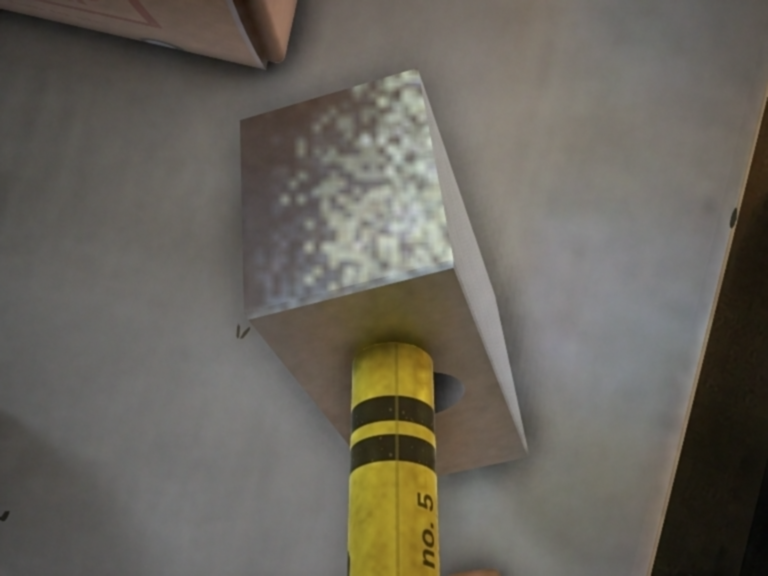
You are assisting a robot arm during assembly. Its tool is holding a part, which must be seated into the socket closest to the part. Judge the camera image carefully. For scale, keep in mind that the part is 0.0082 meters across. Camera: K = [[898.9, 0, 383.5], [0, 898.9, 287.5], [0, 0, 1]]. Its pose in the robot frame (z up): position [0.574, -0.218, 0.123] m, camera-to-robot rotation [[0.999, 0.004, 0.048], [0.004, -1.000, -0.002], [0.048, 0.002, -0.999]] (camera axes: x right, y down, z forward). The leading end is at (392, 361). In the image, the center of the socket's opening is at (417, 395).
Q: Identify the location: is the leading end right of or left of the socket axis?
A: left
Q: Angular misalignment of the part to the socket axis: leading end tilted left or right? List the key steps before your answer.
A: Leading end at (392, 361)
10 mm back along its center line: (392, 451)
If it were straight, that would be at (404, 451)
The difference has a component of 11.3 px left
At about 10.43 px/mm, that's 11.3 / 10.43 = 1.1 mm
Its tail end leans asin(1.1 / 10) = 6° that way, so its leading end points right
Answer: right
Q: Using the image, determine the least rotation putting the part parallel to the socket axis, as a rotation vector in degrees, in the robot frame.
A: [0, 4, 5]
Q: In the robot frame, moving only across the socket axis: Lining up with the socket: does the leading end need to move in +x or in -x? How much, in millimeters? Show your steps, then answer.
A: Move right ≈ 2.1 mm, along [0.99, 0.14, 0.06]
Move away from the camera ≈ 9.3 mm, along [0.13, -0.56, -0.82]
x: 2.1 × 0.99 + 9.3 × 0.13 = 3.3 mm
Answer: +x, 3.3 mm
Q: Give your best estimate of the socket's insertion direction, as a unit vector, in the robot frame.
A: [-0.08, 0.82, -0.57]
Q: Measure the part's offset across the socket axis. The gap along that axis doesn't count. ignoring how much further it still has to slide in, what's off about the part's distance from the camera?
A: it's too close
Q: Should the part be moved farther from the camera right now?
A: Yes
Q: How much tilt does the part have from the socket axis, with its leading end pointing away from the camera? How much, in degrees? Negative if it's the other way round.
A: +1
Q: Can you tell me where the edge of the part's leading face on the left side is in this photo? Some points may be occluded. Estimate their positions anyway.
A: (352, 362)
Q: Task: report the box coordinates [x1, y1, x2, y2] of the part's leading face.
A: [352, 340, 432, 380]
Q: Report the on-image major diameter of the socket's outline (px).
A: 95 px
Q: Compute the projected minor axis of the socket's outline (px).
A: 44 px
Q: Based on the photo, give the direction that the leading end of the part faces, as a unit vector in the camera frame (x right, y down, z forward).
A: [0.00, -0.82, 0.57]
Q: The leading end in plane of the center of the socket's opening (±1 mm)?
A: yes
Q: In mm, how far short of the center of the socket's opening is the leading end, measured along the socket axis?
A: 0.5 mm
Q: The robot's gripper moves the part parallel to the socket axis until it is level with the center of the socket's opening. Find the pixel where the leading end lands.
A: (392, 356)
